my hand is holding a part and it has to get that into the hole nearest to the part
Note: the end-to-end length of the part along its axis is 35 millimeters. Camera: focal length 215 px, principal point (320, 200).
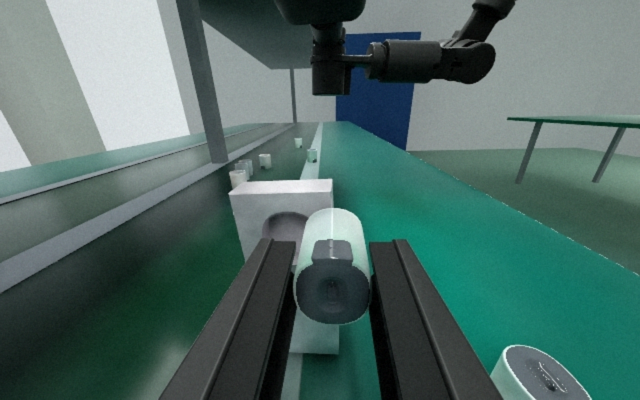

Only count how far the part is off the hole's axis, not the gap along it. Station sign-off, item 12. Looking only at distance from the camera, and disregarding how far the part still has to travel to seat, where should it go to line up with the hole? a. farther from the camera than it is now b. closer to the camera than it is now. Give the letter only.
a
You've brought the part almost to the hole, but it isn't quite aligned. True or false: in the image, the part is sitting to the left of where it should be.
False
